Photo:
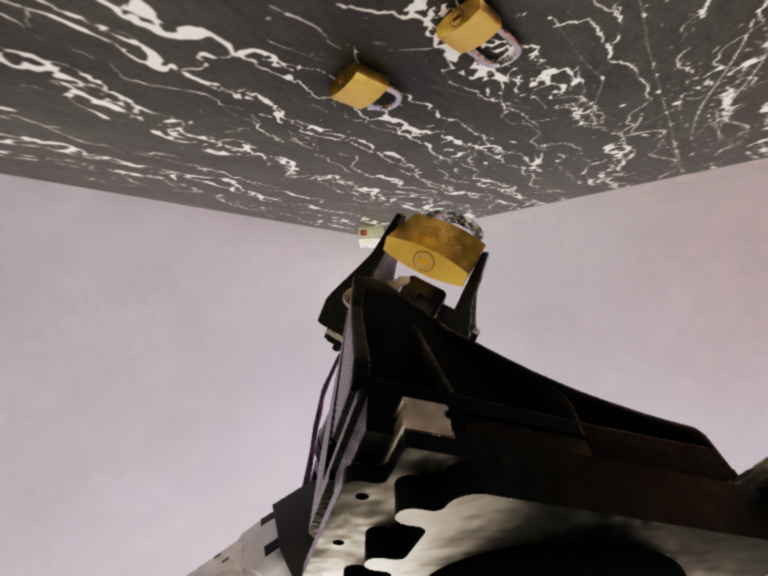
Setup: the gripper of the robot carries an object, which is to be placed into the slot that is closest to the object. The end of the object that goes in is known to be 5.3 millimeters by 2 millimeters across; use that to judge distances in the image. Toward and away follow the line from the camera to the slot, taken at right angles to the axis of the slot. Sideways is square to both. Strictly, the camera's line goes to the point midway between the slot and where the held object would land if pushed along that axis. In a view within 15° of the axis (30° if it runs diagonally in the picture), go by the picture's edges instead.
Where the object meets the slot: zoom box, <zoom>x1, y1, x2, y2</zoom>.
<zoom>350, 220, 450, 320</zoom>
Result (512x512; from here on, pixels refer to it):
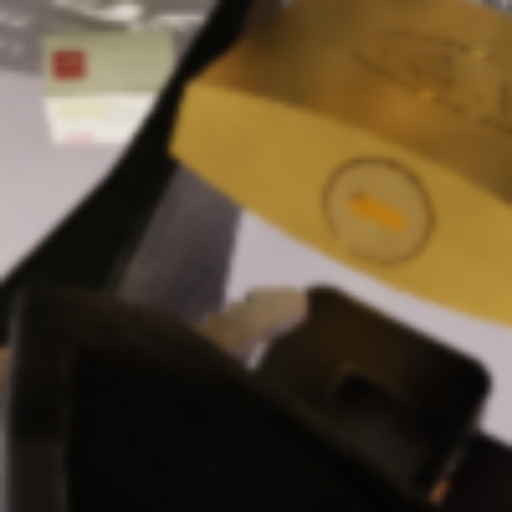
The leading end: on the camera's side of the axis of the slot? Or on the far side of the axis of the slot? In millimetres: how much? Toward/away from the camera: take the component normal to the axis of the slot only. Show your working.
Leading end at (298, 298), slot at (377, 212)
Gap along the axis ≈ 22.2 mm
Pushed straight in, it lands at (386, 201)
Its miss has a component of 13.6 px towards the camera
Scale that way ≈ 8.33 px/mm
Offset = 13.6 / 8.33 = 1.6 mm
Answer: 1.6 mm to the camera's side
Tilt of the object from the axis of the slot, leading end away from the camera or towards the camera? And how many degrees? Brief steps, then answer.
Leading end at (298, 298)
10 mm back along its center line: (240, 330)
If it were straight, that would be at (253, 347)
The difference has a component of 2.7 px towards the camera
At about 8.86 px/mm, that's 2.7 / 8.86 = 0.3 mm
Its rear end leans asin(0.3 / 10) = 2° that way, so its leading end points away from the camera
Answer: 2° away
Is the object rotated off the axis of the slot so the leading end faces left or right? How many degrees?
11° right
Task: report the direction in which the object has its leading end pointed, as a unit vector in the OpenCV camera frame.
[0.56, -0.31, 0.77]
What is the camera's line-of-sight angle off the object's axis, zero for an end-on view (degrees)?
36
